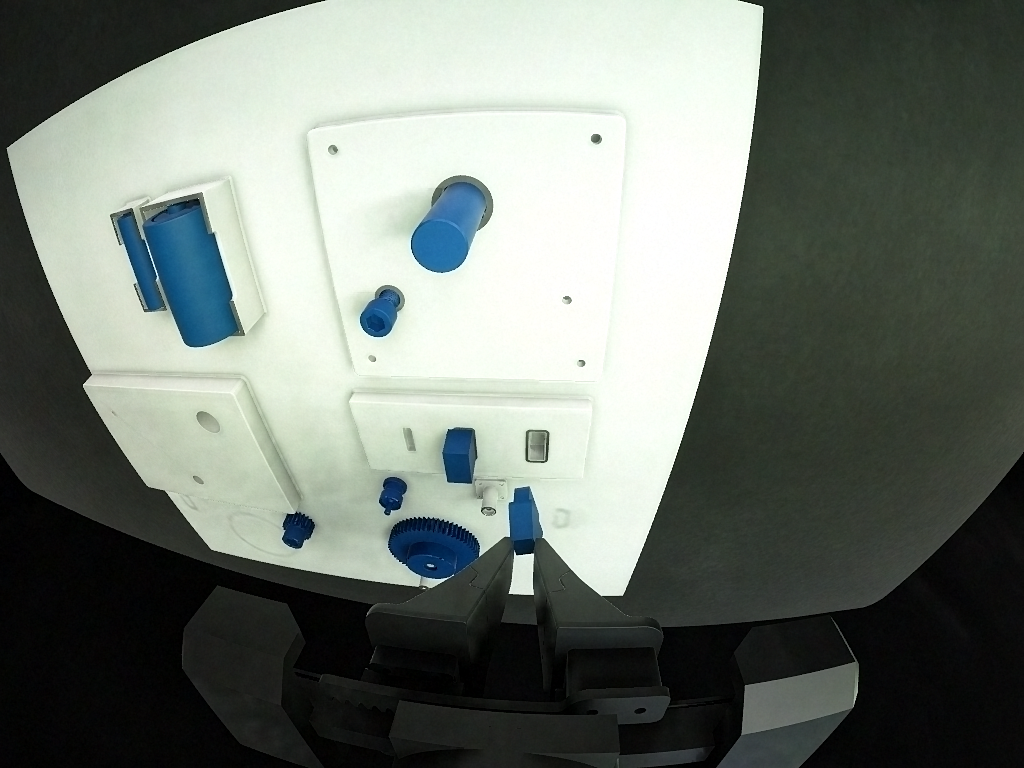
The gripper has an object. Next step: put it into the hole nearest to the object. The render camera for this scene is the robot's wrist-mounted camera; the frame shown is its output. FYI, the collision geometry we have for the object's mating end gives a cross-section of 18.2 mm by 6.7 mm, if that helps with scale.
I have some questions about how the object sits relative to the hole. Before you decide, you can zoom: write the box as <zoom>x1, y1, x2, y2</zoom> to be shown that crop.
<zoom>370, 410, 590, 630</zoom>
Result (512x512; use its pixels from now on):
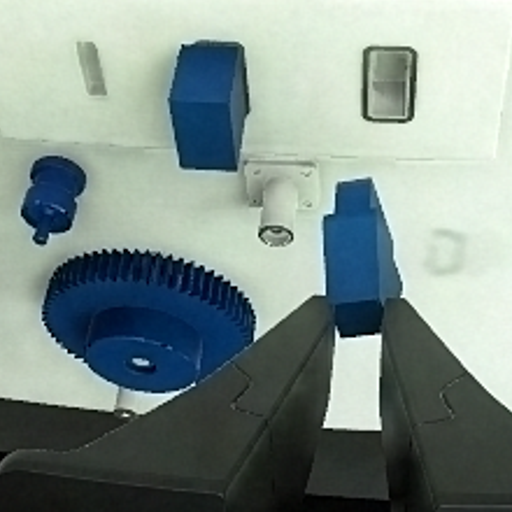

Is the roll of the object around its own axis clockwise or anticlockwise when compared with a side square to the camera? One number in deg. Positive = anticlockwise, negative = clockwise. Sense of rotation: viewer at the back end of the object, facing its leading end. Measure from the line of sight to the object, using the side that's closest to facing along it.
+16

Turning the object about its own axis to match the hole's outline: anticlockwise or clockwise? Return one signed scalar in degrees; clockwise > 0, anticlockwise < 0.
+15

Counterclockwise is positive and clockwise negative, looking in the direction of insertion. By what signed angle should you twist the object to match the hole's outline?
-15°

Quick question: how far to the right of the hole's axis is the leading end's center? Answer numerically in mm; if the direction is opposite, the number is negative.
-3.6

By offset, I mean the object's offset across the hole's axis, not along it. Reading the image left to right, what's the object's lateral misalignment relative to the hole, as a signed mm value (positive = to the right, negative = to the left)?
-3.6 mm

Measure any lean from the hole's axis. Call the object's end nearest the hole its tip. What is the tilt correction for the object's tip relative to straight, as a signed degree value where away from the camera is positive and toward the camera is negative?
-8°
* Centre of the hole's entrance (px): (388, 85)
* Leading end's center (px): (365, 213)
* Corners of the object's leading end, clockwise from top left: (336, 182), (371, 177), (394, 243), (360, 247)
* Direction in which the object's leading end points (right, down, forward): [0.06, -0.51, 0.86]
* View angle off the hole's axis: 46°
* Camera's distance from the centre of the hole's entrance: 22.6 cm

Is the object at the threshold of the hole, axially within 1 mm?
No
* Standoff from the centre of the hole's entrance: 33.6 mm
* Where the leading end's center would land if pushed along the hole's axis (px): (372, 86)
